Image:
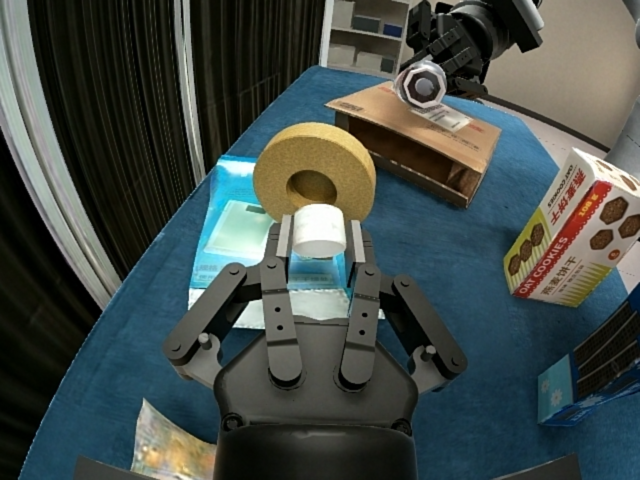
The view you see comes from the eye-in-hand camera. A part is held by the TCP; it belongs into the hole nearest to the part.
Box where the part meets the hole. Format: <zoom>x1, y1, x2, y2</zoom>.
<zoom>270, 130, 410, 270</zoom>
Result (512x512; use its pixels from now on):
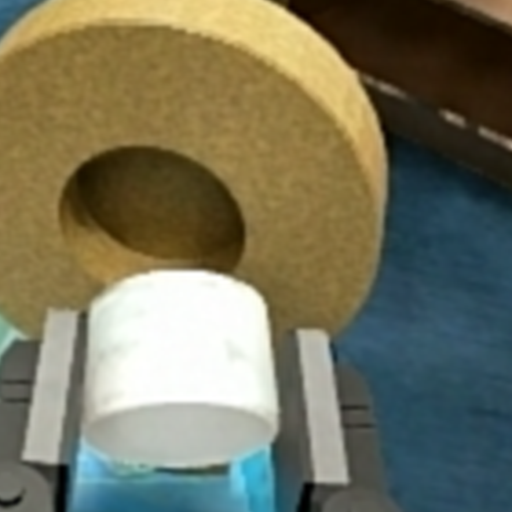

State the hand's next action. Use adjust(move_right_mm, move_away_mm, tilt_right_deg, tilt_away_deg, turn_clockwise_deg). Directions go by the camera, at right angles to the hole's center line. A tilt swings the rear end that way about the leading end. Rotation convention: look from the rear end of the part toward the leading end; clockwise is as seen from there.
adjust(-9.8, 8.3, -17, -20, 0)
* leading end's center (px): (177, 311)
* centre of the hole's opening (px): (150, 226)
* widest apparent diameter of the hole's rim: 191 px
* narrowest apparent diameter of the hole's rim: 150 px
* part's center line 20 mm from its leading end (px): (180, 418)
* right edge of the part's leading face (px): (263, 316)
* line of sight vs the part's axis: 63°
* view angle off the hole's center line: 38°
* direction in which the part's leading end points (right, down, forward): [-0.02, -0.93, 0.38]
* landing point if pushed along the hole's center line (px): (208, 211)
